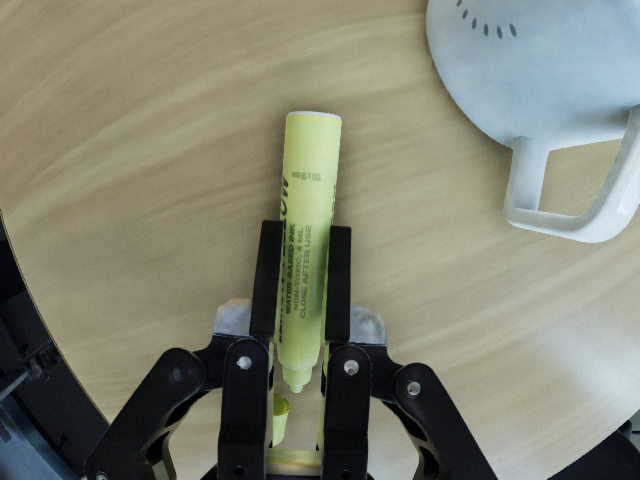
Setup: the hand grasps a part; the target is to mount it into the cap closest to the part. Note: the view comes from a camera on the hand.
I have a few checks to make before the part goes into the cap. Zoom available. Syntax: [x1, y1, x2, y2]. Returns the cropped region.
[220, 320, 340, 440]
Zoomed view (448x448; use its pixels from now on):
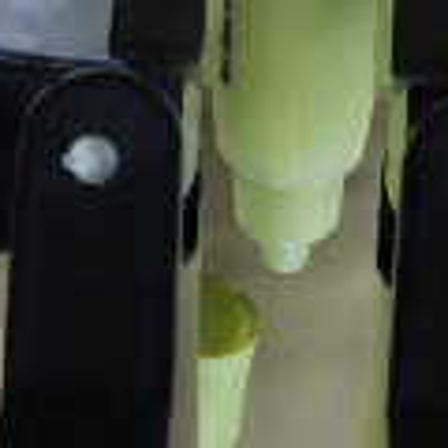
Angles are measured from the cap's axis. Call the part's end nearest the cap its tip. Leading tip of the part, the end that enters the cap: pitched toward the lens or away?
Away
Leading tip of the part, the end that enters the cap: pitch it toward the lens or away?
Toward the lens
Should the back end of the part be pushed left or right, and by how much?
Right, 10.5°
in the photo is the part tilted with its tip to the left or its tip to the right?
right
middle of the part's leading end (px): (283, 270)
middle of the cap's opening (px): (197, 312)
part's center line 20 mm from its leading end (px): (290, 137)
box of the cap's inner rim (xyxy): [146, 277, 248, 348]
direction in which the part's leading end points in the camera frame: [-0.08, 0.97, 0.25]
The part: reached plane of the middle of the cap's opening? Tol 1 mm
no
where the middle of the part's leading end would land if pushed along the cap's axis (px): (263, 333)
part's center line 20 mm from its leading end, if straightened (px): (324, 139)
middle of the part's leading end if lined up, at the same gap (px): (215, 247)
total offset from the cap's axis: 0.008 m
